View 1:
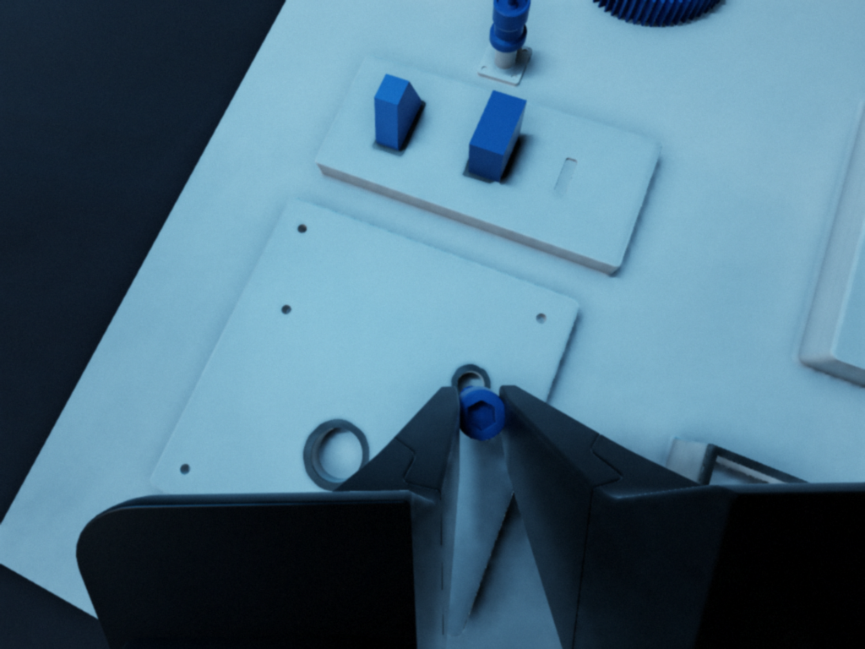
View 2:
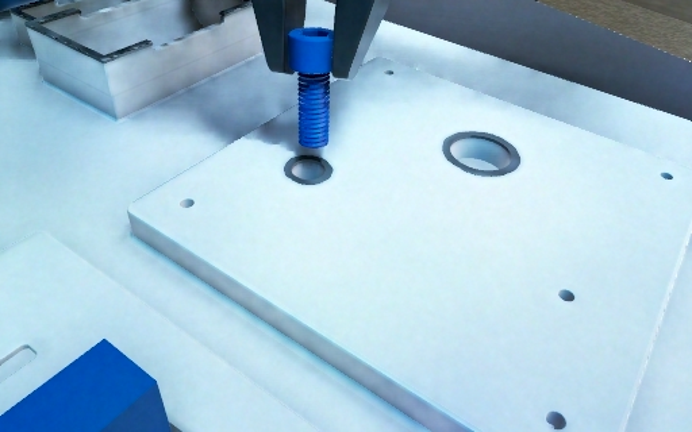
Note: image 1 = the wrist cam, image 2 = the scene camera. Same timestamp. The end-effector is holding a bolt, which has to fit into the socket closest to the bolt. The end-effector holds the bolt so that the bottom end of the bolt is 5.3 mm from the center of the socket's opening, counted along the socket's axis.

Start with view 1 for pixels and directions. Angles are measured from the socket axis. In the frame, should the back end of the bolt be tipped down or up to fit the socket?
up
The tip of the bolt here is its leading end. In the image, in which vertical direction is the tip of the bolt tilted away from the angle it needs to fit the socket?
Up
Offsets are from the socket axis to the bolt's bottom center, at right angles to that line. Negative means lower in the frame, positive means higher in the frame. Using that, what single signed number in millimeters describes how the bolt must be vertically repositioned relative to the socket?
+5 mm
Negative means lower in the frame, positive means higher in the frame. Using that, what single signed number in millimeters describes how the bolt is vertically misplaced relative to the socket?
-5 mm
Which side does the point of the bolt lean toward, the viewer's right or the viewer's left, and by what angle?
The viewer's left, 3°
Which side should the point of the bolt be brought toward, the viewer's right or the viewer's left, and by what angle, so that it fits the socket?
The viewer's right, 3°
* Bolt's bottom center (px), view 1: [471, 398]
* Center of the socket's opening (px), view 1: [470, 384]
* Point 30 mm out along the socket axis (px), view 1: [473, 378]
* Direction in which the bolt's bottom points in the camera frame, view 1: [0.01, 0.04, 1.00]
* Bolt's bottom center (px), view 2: [313, 142]
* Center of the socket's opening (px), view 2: [308, 169]
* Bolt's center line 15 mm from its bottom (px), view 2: [313, 86]
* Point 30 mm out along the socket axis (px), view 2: [310, 61]
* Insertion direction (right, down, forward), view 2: [-0.06, 0.75, 0.66]
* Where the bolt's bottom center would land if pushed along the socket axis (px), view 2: [313, 159]
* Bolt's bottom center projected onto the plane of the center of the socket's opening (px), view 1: [471, 398]
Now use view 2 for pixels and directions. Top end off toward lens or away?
away
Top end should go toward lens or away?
toward
